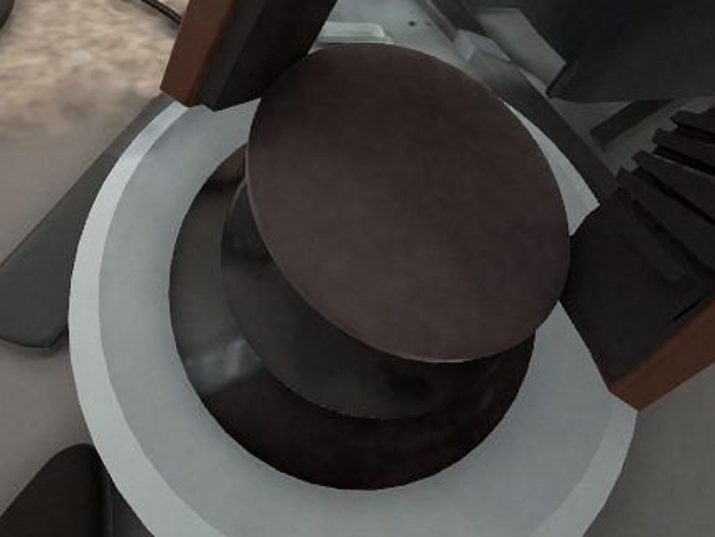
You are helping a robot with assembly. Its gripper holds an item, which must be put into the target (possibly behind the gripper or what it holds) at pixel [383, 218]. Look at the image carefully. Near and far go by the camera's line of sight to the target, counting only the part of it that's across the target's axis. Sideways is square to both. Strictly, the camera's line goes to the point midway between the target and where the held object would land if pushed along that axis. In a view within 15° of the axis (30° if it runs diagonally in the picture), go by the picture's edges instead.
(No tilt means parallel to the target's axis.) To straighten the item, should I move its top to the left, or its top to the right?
Top to the left

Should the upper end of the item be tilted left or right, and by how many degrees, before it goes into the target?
Left, 10 degrees
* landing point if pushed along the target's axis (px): (391, 221)
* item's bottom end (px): (415, 175)
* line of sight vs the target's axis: 30°
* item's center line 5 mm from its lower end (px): (429, 160)
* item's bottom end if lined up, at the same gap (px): (405, 171)
